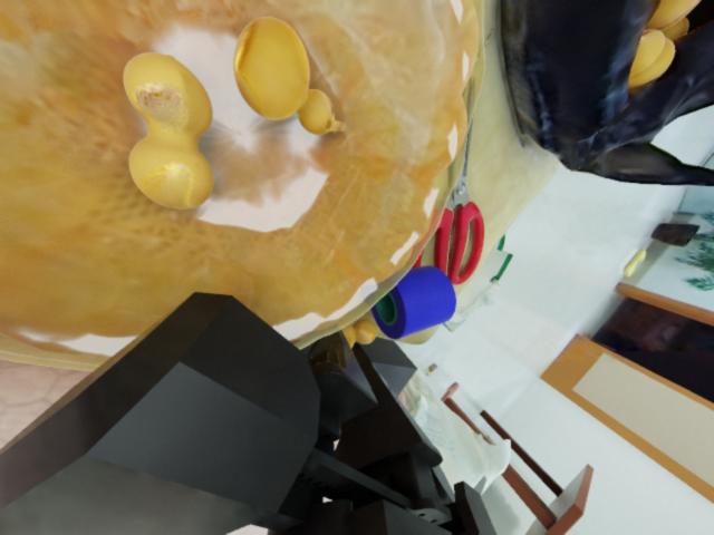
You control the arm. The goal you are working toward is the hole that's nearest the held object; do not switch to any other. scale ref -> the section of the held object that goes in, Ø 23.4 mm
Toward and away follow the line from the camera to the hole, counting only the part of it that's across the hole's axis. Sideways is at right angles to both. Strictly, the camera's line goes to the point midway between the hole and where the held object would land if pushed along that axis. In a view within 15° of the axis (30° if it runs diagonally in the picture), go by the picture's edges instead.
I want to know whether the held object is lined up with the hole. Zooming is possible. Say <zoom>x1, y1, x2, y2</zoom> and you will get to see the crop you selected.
<zoom>300, 260, 420, 380</zoom>
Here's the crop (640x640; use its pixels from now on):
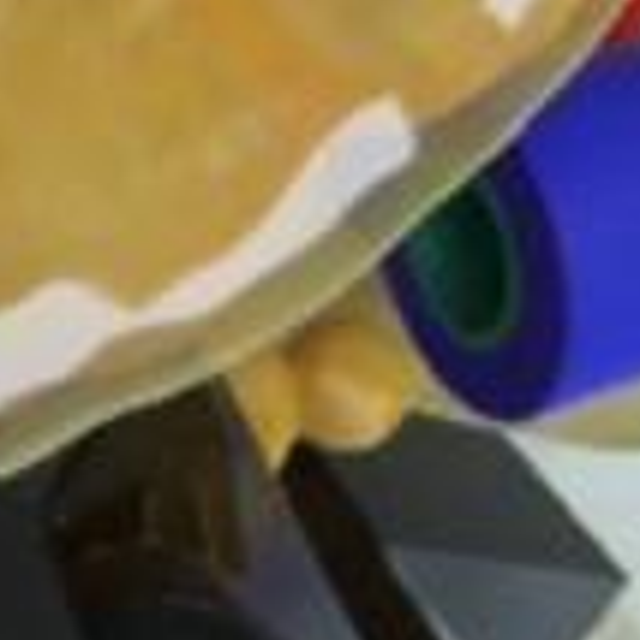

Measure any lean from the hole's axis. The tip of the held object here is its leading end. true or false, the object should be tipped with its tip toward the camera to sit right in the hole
false

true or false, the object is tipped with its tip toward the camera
true

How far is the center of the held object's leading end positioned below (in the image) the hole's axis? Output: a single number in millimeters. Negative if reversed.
14.7

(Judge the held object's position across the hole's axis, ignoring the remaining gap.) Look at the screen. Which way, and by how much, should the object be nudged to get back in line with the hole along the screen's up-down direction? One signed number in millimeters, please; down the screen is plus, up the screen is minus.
-14.7 mm
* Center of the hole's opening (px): [456, 249]
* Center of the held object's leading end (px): [416, 367]
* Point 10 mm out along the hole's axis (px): [398, 264]
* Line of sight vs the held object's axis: 78°
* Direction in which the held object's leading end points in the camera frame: [0.98, -0.14, 0.15]
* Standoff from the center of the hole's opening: 10.2 mm
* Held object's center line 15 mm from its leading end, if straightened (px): [324, 395]
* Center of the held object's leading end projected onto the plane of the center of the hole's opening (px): [474, 348]
